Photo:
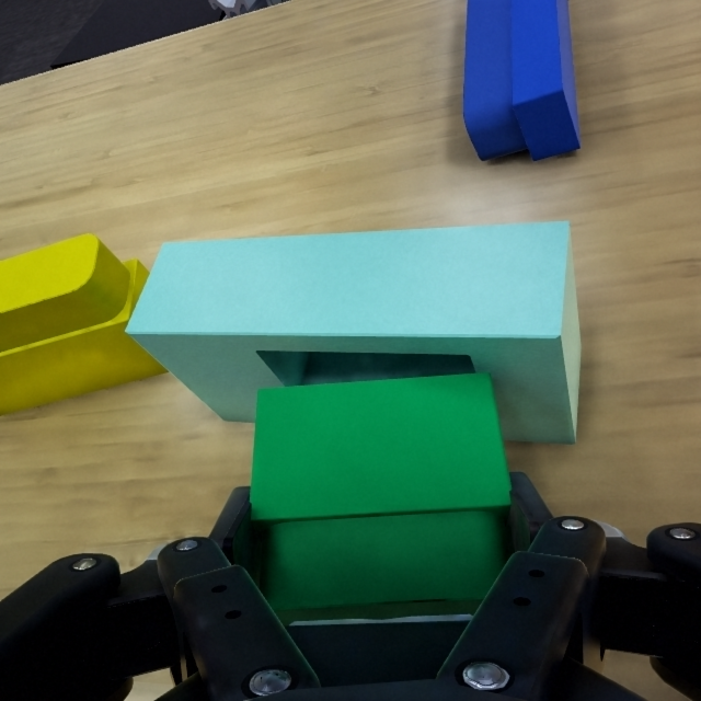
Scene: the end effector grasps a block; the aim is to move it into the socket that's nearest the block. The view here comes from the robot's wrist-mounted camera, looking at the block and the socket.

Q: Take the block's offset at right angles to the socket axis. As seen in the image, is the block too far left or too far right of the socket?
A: Too far right
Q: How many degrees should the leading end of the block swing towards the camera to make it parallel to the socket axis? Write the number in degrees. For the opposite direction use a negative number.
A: +10
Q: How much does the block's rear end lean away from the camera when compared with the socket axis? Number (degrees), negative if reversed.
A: -10
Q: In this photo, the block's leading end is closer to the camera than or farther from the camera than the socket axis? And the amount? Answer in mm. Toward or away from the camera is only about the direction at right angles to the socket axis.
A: 3.5 mm closer
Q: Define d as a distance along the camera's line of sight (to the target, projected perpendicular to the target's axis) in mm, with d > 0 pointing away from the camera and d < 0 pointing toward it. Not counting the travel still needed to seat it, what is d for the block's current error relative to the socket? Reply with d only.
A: -3.5
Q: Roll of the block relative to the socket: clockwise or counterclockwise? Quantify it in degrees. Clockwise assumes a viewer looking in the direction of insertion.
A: 13° clockwise
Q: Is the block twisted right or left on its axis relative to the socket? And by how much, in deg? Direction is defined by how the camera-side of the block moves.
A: 13° right
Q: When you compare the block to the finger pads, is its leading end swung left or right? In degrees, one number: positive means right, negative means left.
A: 0
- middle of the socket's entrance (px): x=372, y=380
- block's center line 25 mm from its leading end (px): x=380, y=490
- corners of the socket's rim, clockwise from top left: x=254, y=350, x=469, y=354, x=489, y=410, x=296, y=400
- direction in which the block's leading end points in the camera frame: [-0.02, -0.79, 0.61]
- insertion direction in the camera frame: [0.21, -0.86, 0.47]
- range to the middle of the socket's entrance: 20.2 cm
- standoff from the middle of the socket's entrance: 10.9 mm
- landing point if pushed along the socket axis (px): x=383, y=377
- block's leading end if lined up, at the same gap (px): x=365, y=413
